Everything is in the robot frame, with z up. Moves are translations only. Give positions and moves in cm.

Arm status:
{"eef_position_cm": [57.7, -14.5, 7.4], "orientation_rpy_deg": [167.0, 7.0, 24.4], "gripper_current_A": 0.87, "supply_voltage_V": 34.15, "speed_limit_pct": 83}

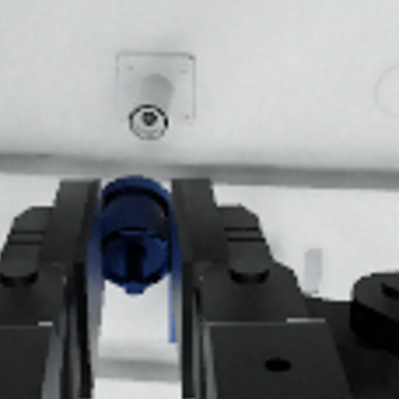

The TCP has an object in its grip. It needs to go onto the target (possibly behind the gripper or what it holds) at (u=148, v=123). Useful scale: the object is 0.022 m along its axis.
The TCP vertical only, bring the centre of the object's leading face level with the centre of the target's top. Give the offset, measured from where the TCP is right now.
[0.0, 0.0, -3.6]
